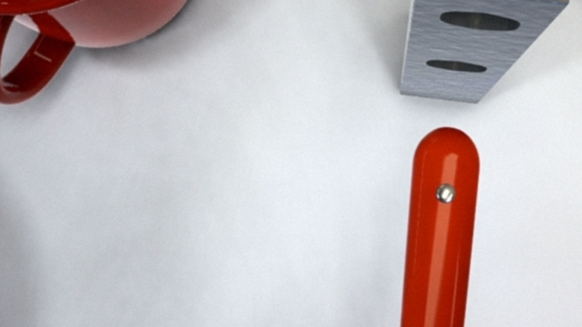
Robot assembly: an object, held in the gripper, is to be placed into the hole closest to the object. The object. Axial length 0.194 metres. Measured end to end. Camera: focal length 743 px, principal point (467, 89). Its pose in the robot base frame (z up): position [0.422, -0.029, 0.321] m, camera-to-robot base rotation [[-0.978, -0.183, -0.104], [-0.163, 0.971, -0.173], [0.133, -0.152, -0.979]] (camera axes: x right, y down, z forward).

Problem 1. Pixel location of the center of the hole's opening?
(479, 21)

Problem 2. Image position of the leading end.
(449, 127)

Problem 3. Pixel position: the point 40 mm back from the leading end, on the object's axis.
(435, 283)

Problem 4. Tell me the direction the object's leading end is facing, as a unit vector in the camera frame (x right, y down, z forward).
[0.08, -0.98, 0.17]

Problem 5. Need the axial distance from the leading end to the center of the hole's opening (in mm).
26.2 mm

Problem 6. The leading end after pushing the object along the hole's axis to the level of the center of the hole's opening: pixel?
(459, 30)

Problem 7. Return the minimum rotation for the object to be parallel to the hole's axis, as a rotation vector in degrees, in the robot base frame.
[0, 0, -1]

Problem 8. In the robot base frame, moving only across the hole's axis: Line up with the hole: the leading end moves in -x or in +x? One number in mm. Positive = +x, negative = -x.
-3.7

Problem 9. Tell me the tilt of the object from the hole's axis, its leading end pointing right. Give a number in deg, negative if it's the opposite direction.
-1.1

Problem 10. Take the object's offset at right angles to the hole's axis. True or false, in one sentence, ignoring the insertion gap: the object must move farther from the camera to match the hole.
False, it must not move farther from the camera.

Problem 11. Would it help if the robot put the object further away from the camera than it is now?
No

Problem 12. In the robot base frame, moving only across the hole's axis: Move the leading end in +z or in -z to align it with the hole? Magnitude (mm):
+z, 12.2 mm
